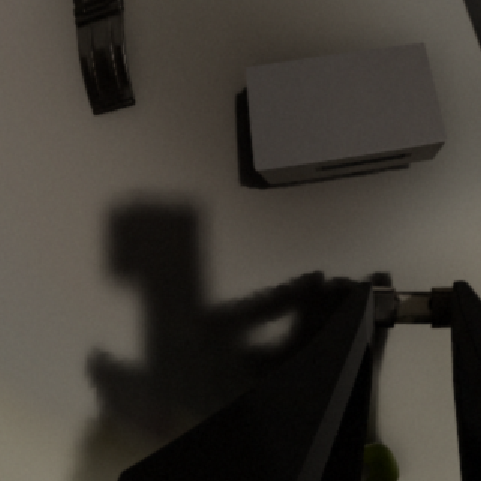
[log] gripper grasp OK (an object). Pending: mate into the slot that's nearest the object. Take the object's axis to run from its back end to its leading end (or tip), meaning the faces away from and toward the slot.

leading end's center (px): x=413, y=287
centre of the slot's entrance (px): x=363, y=162
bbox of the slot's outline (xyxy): [322, 153, 405, 170]
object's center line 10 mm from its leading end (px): x=412, y=326
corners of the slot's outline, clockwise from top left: x=322, y=167, x=405, y=153, x=403, y=157, x=323, y=170
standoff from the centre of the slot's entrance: 33.8 mm
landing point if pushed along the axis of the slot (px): x=388, y=160
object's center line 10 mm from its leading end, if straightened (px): x=420, y=325
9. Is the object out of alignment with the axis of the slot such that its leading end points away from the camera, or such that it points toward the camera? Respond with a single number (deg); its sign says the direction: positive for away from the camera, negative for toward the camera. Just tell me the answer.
9
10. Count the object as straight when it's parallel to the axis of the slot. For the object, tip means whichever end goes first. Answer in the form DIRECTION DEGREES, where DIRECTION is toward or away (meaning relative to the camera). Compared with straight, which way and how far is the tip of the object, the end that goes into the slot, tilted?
away 9
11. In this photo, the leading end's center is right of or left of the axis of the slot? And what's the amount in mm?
right, 6.3 mm
